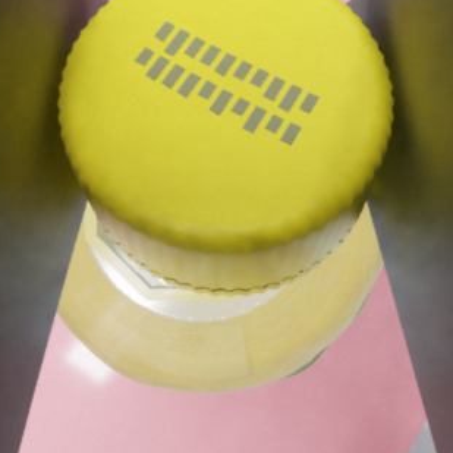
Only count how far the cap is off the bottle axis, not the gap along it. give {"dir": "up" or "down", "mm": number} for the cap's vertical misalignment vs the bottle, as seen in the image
{"dir": "up", "mm": 4}

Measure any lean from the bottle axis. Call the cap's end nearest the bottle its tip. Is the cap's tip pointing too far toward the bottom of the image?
Yes

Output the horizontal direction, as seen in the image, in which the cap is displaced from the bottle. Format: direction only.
right

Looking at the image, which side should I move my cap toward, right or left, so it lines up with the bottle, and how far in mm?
Left, 5 mm

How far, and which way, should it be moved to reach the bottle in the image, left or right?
5 mm left
